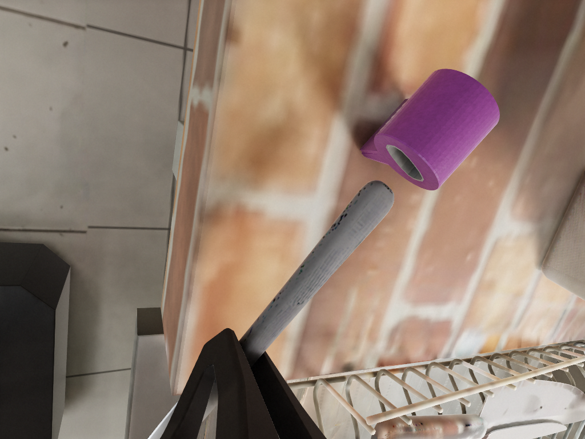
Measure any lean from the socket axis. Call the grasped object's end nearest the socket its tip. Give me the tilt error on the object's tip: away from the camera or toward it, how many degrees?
Toward the camera, 2°
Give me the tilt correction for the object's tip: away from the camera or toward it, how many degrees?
Away from the camera, 2°
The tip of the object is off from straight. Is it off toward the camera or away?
toward
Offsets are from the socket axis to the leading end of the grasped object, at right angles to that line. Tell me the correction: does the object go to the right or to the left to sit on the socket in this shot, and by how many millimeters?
To the left, 0.8 millimeters
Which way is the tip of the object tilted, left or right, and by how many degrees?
Left, 2 degrees
